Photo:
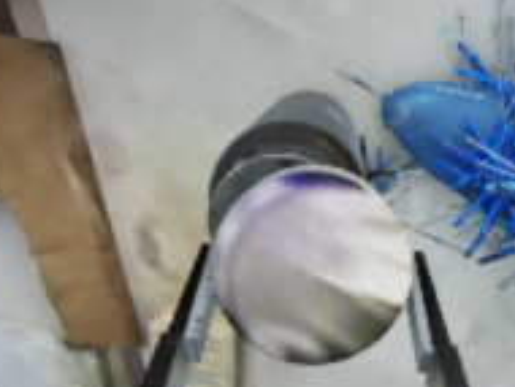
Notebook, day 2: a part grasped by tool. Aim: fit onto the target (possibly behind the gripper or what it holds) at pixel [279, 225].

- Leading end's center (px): [312, 253]
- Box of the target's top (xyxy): [207, 154, 352, 290]
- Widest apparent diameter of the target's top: 149 px
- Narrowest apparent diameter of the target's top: 136 px
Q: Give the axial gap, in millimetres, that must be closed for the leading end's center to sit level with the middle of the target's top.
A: Unclear from this far: about 2 to 23 mm. A closer look would settle it.
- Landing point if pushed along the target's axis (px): [314, 243]
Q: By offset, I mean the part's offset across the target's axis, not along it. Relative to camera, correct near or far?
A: Near
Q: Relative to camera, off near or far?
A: Far
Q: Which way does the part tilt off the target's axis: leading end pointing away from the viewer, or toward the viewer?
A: Away
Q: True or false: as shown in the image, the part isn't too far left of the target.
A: True
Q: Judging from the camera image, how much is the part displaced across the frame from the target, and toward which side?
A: 15.1 mm toward the right
